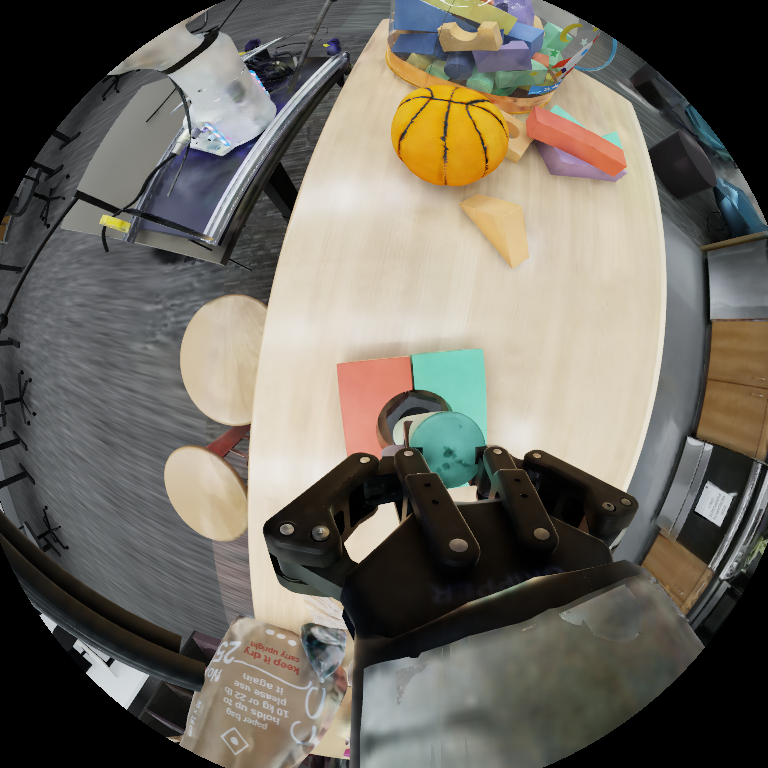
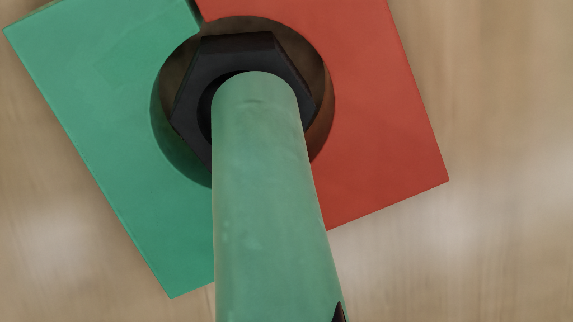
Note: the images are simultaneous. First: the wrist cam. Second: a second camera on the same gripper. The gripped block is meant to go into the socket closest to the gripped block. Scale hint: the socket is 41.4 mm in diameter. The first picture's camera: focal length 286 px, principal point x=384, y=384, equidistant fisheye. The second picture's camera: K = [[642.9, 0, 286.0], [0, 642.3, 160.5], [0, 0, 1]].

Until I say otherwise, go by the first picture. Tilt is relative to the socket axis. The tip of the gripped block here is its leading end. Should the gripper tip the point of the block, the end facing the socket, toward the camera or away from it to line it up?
Toward the camera

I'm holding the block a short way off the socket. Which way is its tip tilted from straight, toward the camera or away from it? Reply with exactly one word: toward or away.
away

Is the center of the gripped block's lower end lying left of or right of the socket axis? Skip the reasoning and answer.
Left

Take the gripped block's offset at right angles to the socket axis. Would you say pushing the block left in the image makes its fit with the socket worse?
Yes

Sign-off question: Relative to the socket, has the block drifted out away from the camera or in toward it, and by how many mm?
Out away from the camera, 2.9 mm

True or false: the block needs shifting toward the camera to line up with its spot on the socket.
True

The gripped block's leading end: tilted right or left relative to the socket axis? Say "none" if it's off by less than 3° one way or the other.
Left

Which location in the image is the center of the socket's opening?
x=417, y=426

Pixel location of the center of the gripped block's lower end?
x=411, y=434

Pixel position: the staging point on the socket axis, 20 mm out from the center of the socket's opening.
x=419, y=431

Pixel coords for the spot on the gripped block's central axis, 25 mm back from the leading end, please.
x=414, y=435

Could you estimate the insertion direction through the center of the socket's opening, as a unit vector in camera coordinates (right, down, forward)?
[0.02, -0.11, 0.99]

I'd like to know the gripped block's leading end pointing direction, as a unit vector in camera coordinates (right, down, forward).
[-0.02, 0.12, 0.99]

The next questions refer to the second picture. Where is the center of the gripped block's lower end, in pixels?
x=254, y=107

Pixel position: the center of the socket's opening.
x=242, y=115

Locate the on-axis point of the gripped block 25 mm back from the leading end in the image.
x=258, y=141

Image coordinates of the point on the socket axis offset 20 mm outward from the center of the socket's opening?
x=243, y=130

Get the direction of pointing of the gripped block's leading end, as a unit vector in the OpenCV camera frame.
[-0.10, -0.61, 0.79]

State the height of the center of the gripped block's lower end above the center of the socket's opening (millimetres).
10.5

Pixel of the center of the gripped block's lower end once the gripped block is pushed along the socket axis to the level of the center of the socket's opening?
x=253, y=99

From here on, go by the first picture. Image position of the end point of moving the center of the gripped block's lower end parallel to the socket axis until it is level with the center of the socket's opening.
x=410, y=431
